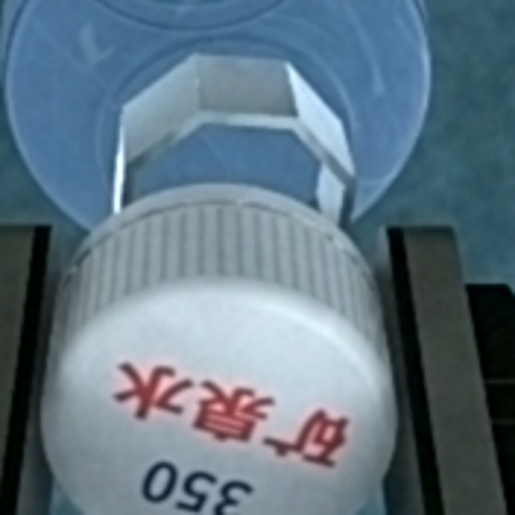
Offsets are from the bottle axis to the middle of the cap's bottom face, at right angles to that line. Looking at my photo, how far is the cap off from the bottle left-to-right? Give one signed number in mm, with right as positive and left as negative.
-3.1 mm
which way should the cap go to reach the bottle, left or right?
right
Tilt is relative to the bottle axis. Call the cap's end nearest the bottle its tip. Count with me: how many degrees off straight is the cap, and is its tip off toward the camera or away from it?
1.7 degrees, away from the camera.
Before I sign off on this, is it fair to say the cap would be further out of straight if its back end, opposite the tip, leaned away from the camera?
No
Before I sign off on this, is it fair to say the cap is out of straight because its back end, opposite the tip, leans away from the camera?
No
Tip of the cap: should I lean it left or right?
Left.
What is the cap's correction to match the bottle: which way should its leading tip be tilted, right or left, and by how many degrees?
Left, 3.0 degrees
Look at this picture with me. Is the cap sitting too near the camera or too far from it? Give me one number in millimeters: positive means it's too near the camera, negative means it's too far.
-3.1 mm
